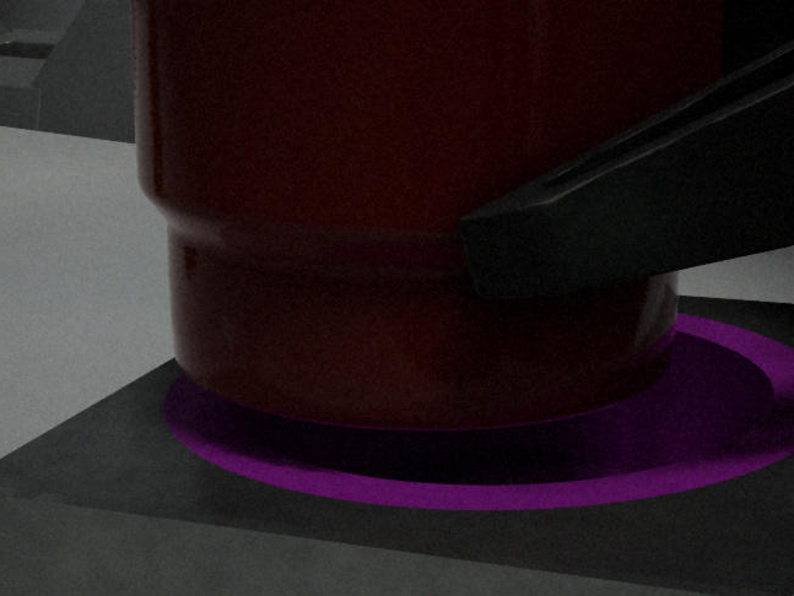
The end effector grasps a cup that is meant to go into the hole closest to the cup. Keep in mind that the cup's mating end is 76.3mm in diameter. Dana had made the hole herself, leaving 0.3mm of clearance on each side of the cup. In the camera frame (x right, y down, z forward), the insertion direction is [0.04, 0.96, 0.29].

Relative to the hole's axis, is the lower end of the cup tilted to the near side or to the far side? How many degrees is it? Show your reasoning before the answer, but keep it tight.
Lower end at (421, 355)
30 mm back along its center line: (423, 142)
If it were straight, that would be at (415, 142)
The difference has a component of 0.5 px to the far side
At about 1.38 px/mm, that's 0.5 / 1.38 = 0.4 mm
Its tail end leans asin(0.4 / 30) = 1° that way, so its lower end points to the near side
Final answer: Near side, 1 deg
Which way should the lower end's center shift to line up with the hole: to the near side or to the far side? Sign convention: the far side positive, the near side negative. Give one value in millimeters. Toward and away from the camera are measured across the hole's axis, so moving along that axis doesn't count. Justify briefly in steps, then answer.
Lower end at (421, 355), hole at (494, 386)
Gap along the axis ≈ 5.7 mm
Pushed straight in, it lands at (422, 394)
Its miss has a component of 6.2 px to the near side
Scale that way ≈ 2.22 px/mm
Offset = 6.2 / 2.22 = 2.8 mm
Final answer: 2.8
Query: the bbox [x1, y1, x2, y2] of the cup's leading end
[176, 293, 669, 434]
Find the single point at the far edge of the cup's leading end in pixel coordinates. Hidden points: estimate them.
(423, 293)
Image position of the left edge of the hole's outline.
(223, 392)
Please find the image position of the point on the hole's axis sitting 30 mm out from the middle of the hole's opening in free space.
(490, 178)
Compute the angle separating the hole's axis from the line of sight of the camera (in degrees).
72 deg
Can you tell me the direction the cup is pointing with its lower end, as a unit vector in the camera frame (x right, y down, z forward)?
[0.01, 0.96, 0.28]
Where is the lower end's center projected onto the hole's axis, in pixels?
(493, 348)
